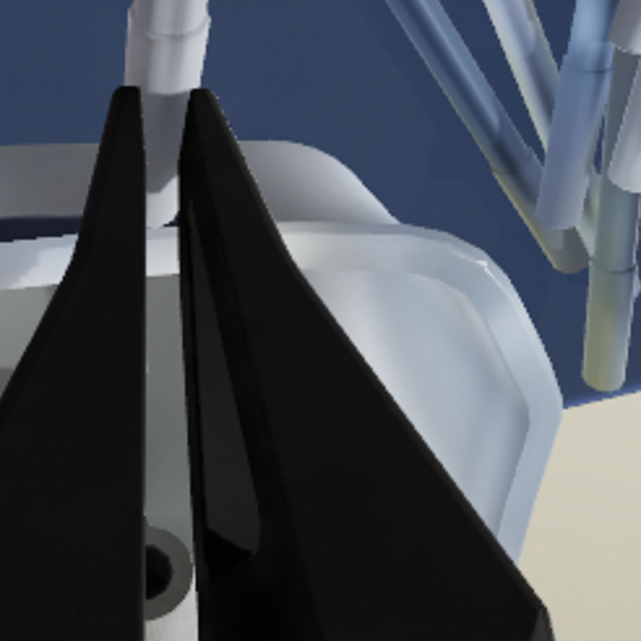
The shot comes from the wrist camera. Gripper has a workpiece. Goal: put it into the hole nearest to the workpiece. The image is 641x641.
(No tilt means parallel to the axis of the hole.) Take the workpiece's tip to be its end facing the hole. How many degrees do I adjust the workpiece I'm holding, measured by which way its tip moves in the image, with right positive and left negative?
7°

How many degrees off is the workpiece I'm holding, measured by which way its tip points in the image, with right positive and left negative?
-7°

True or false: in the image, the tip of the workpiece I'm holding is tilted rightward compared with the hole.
False

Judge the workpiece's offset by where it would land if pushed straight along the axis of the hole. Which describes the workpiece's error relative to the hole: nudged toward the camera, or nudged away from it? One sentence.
It's nudged toward the camera.

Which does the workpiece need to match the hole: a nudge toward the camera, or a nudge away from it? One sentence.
It needs a nudge away from the camera.

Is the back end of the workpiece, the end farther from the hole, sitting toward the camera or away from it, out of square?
Toward the camera

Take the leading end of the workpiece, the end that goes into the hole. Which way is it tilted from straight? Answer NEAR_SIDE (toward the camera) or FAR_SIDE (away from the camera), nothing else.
FAR_SIDE

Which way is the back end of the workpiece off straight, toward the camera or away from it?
Toward the camera, by 14°.

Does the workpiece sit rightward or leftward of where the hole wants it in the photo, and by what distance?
Rightward, 11.3 mm
